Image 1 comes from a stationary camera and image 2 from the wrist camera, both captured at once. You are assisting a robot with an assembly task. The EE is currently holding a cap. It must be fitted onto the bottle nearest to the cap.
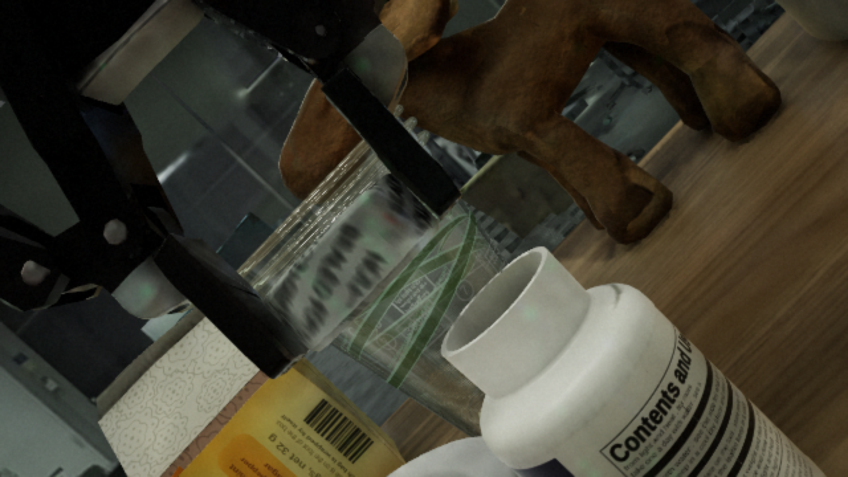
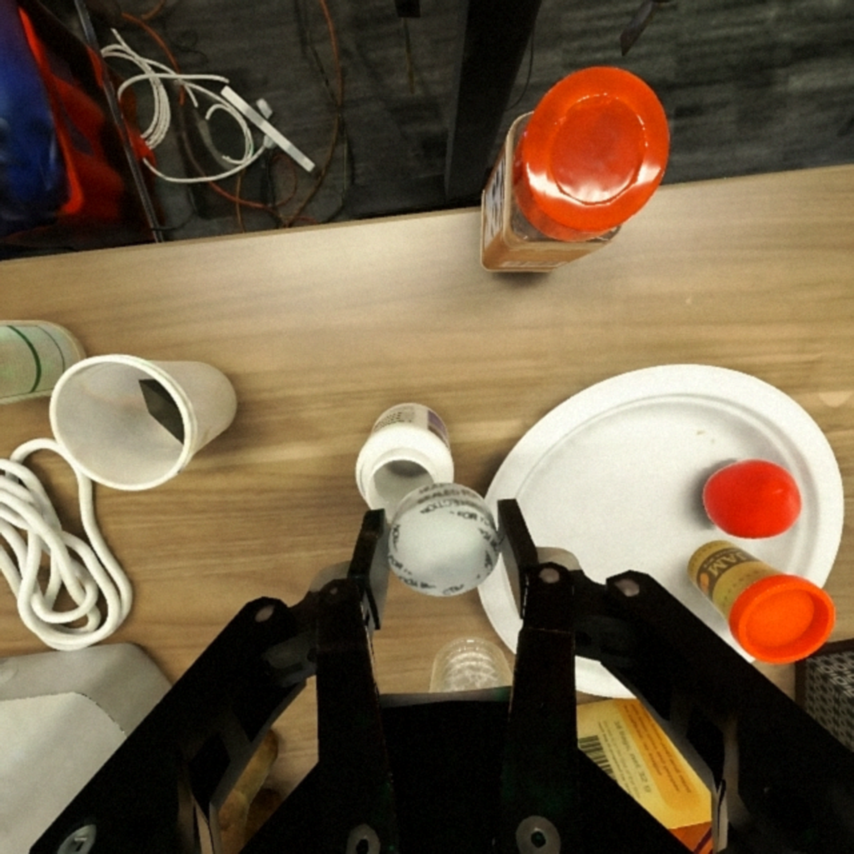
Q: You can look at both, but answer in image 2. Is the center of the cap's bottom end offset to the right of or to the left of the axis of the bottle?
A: Right

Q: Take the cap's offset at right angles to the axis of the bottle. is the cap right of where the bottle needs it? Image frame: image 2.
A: yes

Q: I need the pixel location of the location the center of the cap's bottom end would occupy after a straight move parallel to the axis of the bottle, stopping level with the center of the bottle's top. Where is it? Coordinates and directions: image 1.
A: x=437, y=344

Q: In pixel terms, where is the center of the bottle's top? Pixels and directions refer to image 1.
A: x=492, y=300

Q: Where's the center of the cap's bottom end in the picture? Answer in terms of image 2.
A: x=442, y=525

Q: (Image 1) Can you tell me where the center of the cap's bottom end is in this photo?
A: x=379, y=289

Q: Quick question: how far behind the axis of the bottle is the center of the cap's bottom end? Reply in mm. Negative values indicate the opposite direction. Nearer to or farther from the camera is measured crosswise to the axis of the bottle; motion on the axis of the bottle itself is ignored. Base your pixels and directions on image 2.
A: +6.2

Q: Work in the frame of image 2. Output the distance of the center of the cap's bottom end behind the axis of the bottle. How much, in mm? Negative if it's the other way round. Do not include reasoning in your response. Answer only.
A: +6.2

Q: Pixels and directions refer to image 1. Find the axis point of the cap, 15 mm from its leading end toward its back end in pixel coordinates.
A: x=330, y=241

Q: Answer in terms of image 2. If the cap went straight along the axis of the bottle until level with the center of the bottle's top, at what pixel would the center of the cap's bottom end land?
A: x=440, y=506

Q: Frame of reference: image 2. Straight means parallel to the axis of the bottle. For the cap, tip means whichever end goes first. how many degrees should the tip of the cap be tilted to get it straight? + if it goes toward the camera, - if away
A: -5°

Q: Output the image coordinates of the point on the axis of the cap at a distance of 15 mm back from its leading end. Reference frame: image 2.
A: x=443, y=549

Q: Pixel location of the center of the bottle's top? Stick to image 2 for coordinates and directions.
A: x=401, y=491

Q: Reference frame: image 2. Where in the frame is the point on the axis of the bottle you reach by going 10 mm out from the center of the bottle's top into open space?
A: x=400, y=501

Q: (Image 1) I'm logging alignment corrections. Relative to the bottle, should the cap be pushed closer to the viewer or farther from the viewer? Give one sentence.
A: It should be pushed closer to the viewer.

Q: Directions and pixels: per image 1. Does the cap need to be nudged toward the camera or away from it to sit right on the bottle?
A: Toward it

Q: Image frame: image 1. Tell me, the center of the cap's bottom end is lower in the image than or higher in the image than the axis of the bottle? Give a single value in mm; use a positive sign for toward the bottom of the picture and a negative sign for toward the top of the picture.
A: +15.0

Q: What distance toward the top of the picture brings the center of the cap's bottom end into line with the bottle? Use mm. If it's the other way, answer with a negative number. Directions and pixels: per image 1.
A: +15.0
